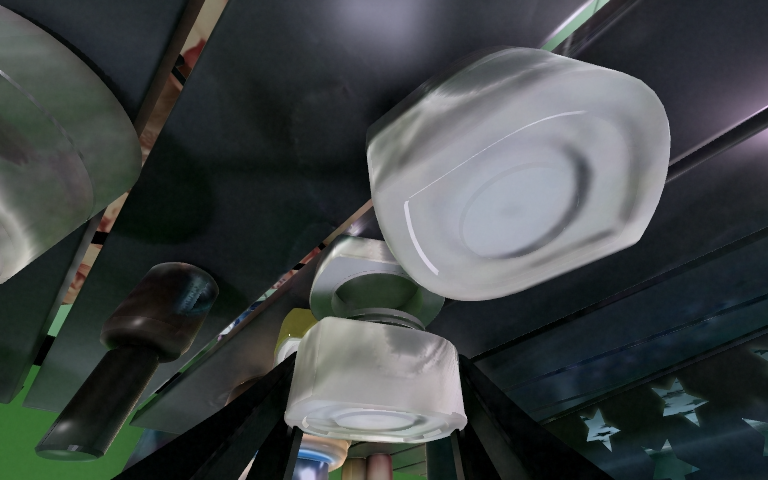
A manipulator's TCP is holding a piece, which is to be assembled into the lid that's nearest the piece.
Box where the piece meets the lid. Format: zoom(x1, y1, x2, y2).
zoom(220, 200, 500, 480)
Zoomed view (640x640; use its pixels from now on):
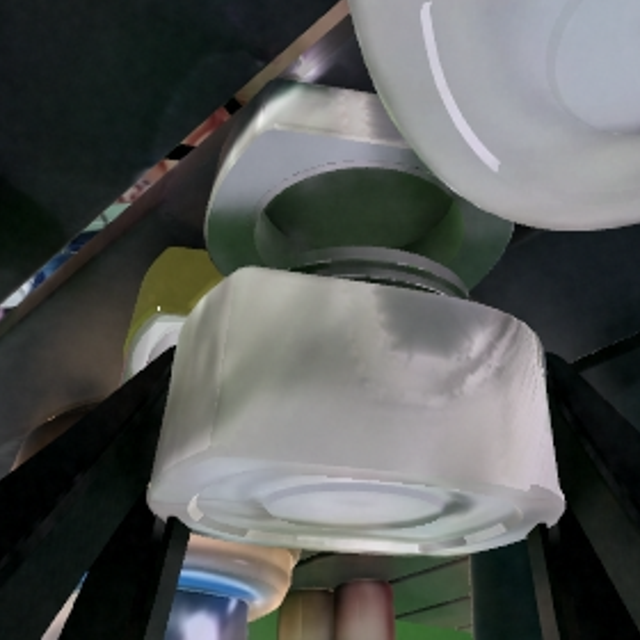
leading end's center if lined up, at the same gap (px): [363, 303]
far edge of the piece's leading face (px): [363, 348]
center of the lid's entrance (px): [360, 240]
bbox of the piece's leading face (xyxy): [252, 245, 469, 348]
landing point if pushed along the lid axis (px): [358, 240]
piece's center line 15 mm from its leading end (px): [357, 399]
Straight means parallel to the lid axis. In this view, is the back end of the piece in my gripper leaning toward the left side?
Yes
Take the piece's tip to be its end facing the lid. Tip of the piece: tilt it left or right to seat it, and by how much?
Left by 4°
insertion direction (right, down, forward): [-0.05, -0.64, 0.77]
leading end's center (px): [361, 303]
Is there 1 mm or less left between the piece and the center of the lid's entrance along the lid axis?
no
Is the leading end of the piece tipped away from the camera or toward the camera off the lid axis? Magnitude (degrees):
5° toward
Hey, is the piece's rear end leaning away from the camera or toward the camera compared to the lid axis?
away
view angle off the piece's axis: 64°
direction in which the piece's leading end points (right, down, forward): [0.02, -0.70, 0.71]
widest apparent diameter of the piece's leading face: 216 px
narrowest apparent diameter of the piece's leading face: 102 px
